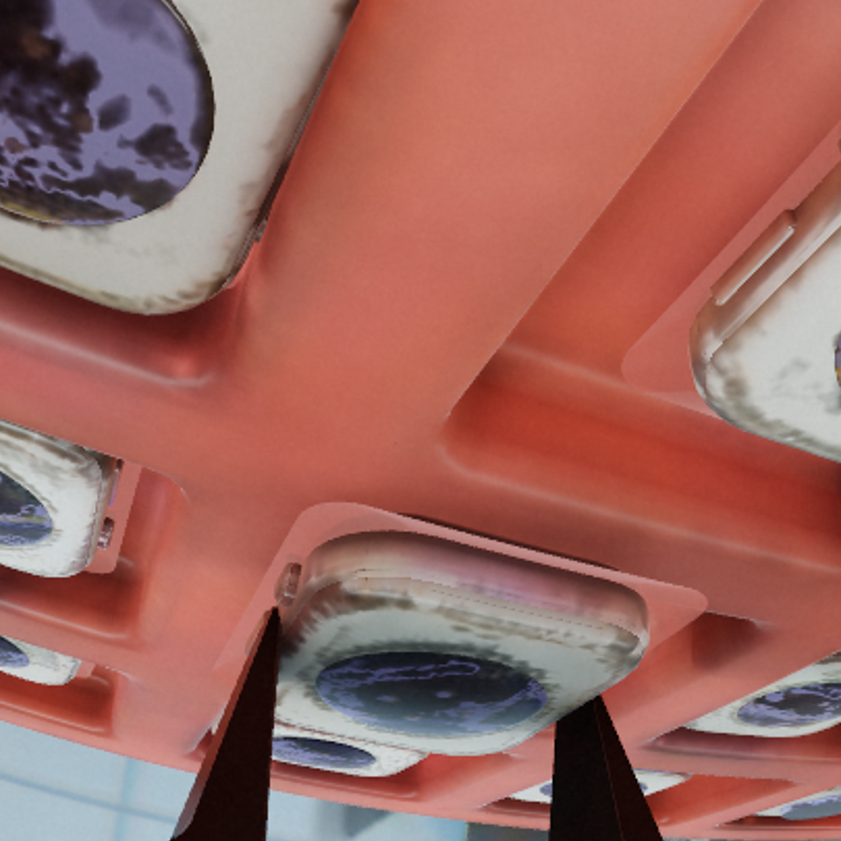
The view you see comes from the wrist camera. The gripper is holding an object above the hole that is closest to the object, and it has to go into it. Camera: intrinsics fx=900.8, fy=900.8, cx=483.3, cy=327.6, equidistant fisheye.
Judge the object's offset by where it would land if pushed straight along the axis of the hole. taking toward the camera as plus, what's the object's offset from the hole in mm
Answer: +21.0 mm
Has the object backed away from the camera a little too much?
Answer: No
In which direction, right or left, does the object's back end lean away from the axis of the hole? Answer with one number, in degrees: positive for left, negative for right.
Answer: -0.9
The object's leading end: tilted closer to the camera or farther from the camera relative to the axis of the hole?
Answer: farther
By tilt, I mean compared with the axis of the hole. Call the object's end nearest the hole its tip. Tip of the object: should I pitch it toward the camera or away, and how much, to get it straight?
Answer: Toward, 4.1°
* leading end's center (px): (435, 620)
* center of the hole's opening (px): (487, 663)
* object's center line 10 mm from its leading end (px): (431, 698)
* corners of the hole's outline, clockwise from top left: (352, 532), (783, 626), (566, 735), (243, 676)
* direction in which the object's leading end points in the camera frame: [0.02, -0.71, 0.71]
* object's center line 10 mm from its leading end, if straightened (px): (430, 700)
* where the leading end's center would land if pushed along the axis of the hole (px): (436, 602)
